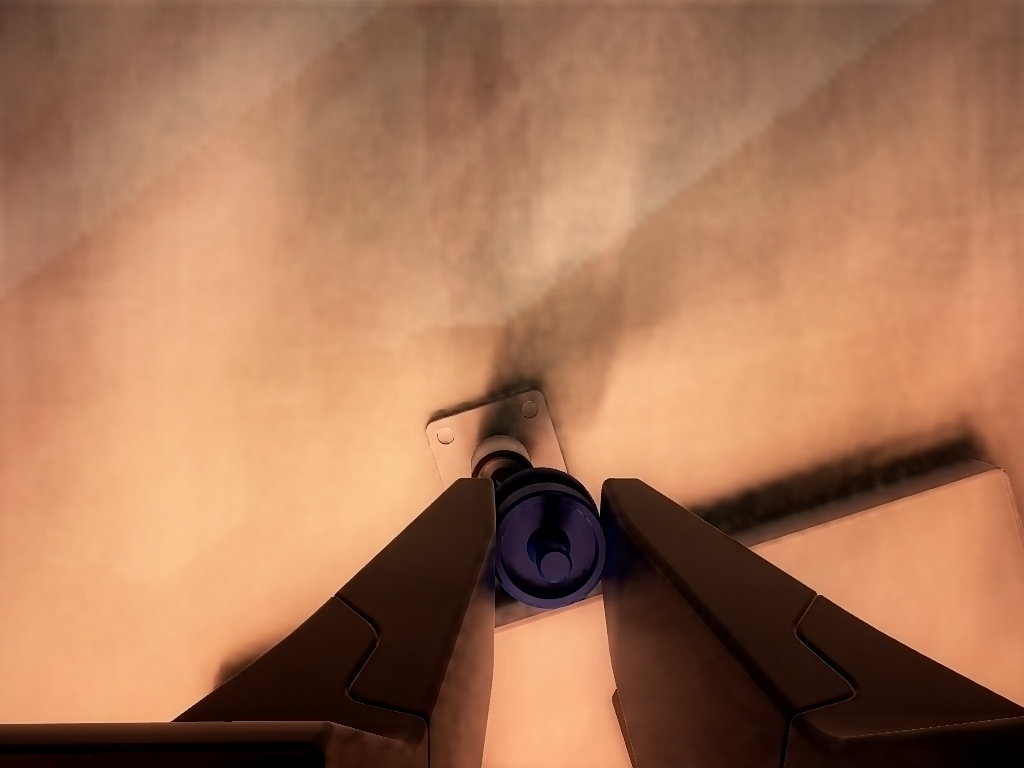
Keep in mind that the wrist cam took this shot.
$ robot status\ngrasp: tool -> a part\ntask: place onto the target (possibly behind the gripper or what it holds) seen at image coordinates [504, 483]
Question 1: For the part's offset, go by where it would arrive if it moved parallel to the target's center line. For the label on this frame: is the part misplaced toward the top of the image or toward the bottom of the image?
Bottom

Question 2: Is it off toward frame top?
No

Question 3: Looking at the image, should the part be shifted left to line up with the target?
Yes

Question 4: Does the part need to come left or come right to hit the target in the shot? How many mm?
Left, 4.6 mm
